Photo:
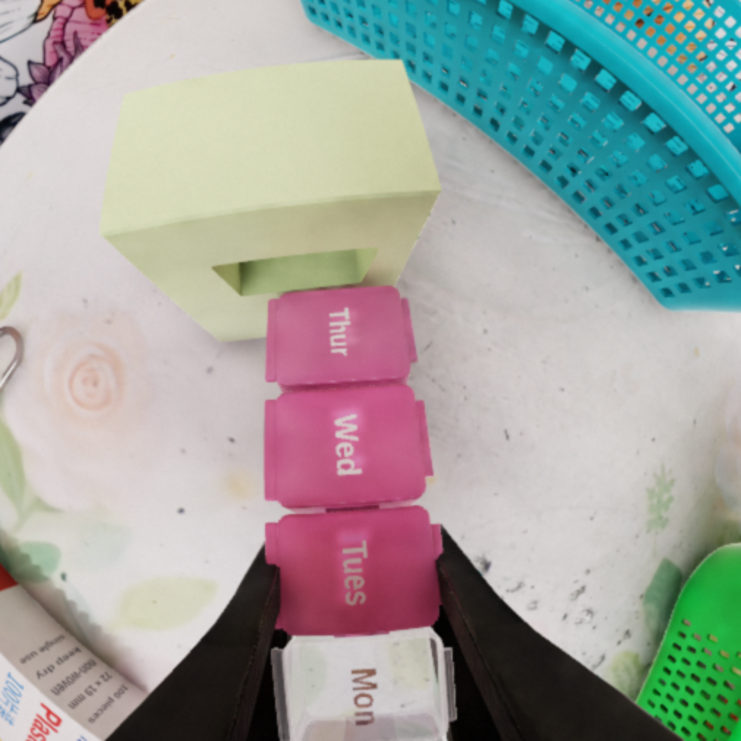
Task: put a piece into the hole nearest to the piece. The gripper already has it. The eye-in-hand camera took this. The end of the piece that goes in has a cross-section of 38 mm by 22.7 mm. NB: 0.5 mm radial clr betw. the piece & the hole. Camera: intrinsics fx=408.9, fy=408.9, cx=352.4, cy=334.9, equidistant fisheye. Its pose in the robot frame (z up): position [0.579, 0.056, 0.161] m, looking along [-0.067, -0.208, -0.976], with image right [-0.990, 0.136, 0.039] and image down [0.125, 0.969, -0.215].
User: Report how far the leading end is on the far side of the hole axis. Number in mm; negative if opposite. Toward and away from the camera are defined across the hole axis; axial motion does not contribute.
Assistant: 19.2
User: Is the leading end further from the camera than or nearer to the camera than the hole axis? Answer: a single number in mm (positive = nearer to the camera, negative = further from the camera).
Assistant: -19.2
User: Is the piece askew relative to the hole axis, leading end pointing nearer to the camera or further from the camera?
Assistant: further
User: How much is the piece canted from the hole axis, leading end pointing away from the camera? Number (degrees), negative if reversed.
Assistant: 17
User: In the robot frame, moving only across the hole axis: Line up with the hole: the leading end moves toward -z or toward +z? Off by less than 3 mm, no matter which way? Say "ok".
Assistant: +z
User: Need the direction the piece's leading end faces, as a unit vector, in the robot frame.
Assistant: [-0.07, -0.95, -0.30]
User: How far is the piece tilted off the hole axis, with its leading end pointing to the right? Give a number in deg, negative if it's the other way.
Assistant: 4
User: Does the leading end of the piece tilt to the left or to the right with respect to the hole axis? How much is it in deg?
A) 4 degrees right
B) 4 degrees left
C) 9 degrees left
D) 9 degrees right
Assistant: A
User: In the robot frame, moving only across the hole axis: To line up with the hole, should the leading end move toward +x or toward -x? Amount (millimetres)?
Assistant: +x, 10.2 mm
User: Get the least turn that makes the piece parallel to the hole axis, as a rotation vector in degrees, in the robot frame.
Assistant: [-17, 0, 4]
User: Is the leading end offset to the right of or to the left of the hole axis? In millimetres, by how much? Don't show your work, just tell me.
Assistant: right, 10.2 mm
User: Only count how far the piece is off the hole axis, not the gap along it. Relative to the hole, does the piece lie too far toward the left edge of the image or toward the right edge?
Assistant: It lies too far toward the right edge.
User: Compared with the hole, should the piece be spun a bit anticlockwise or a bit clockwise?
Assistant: clockwise
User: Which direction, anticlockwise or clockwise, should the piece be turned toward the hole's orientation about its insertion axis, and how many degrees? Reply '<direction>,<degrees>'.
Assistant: clockwise,3
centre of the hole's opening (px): (297,274)
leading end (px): (339,310)
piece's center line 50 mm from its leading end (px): (352,483)
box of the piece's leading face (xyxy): [278, 283, 397, 333]
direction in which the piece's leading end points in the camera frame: [-0.07, -0.87, 0.49]
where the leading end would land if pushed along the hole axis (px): (337,293)
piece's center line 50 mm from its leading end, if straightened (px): (363,482)
